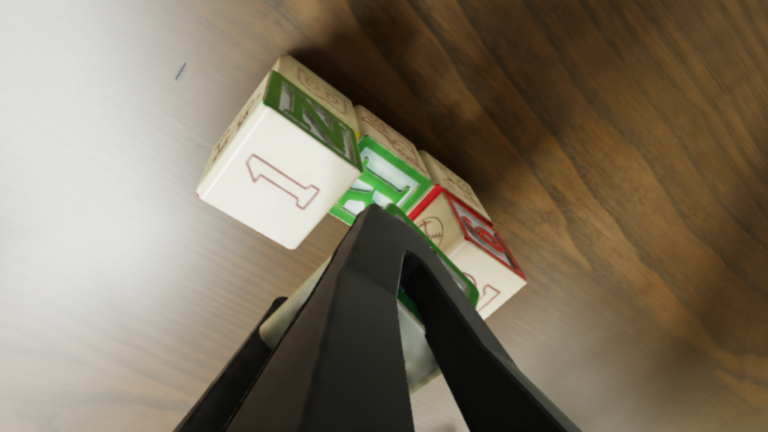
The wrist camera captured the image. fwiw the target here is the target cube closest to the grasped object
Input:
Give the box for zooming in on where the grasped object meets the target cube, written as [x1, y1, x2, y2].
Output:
[180, 0, 550, 370]
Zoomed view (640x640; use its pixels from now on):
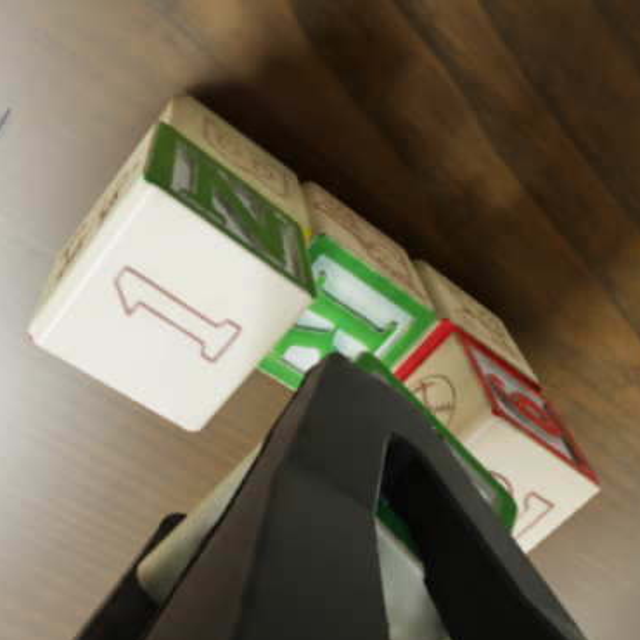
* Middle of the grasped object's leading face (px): (372, 488)
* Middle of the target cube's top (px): (333, 333)
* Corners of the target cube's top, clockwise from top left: (320, 229), (442, 316), (344, 423), (222, 350)
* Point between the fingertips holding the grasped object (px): (280, 467)
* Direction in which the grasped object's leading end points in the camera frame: [0.31, -0.29, 0.90]
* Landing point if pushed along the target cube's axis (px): (334, 331)
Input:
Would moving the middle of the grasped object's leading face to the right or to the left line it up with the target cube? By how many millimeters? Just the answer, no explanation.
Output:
0 mm
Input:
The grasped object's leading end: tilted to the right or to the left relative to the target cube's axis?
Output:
Right
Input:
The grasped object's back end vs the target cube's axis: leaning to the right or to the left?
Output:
Left
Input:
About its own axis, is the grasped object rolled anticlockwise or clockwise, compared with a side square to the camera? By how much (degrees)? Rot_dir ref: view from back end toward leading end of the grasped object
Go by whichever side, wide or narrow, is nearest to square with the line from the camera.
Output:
12.4° clockwise
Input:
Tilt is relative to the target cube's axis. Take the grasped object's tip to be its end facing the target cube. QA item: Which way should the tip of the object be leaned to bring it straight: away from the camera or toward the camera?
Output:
The tip should be leaned 19.6° toward the camera.
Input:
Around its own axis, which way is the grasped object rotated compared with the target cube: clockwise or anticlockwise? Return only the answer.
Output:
Clockwise
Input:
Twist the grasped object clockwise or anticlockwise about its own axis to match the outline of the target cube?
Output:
Anticlockwise
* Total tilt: 29.4°
